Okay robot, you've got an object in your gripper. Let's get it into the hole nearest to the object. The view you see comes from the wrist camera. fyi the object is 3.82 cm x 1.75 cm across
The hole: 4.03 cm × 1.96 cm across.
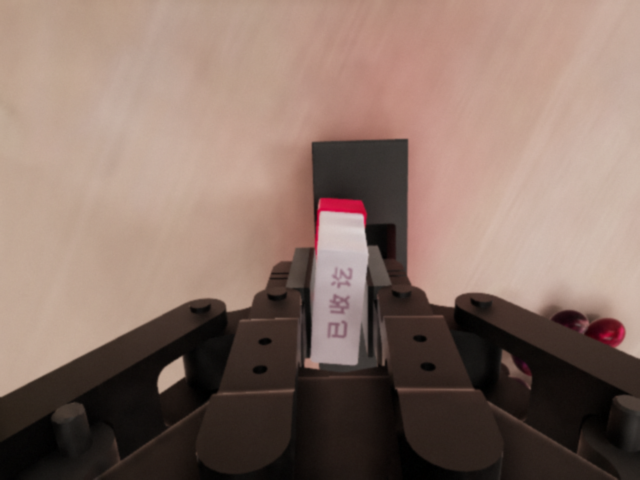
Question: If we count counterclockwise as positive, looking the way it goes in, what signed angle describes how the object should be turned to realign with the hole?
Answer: 6°
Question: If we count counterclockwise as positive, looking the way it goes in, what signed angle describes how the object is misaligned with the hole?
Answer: -6°
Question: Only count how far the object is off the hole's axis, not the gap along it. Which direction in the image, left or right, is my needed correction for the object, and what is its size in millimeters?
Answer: Right, 15.0 mm
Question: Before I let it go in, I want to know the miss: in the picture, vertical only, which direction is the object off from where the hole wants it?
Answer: Up
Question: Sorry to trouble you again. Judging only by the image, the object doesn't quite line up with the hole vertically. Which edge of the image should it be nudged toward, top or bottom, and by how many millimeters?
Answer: Bottom, 12.2 mm
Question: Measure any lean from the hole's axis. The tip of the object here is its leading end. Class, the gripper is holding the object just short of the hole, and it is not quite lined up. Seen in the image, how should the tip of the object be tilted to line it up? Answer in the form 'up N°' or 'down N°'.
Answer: down 5°
